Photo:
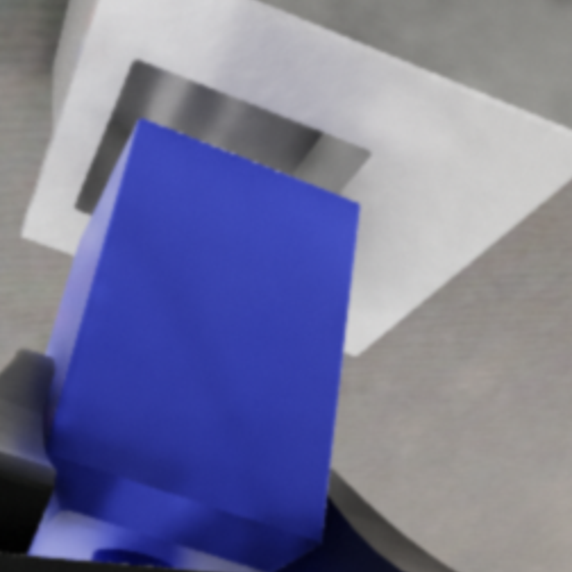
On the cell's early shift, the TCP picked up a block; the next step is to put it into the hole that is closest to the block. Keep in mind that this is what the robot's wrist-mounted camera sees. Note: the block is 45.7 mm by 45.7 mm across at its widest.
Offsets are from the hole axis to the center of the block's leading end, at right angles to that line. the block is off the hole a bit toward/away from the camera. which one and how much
away, 7.1 mm
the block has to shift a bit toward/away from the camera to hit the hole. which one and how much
toward, 7.1 mm
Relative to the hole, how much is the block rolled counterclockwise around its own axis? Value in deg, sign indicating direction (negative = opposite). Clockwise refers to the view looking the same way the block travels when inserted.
-1.1
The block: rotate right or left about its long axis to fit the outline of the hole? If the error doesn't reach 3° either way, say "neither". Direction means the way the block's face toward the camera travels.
neither
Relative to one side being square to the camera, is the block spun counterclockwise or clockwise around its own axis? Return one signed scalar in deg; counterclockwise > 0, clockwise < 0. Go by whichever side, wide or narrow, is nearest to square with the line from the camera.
-14.8
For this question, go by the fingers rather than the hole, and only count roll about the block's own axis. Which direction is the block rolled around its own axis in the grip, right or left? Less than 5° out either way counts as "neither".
neither
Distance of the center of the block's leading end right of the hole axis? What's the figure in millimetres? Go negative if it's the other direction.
1.6
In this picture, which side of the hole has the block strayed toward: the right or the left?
It has strayed toward the right.
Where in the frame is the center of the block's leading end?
(208, 219)
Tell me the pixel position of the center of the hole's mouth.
(208, 183)
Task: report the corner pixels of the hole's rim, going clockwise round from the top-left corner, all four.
(134, 57), (374, 152), (266, 279), (73, 208)
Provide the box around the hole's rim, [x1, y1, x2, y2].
[73, 57, 374, 279]
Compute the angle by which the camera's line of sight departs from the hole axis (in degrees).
49.2°
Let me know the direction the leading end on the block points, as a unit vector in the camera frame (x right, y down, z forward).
[0.22, -0.86, 0.46]
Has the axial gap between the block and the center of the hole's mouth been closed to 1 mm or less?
no
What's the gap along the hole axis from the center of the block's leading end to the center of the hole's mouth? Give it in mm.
3.5 mm
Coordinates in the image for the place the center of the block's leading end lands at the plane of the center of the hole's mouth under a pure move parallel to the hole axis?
(211, 206)
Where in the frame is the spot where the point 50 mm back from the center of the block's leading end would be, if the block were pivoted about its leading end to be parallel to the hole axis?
(161, 431)
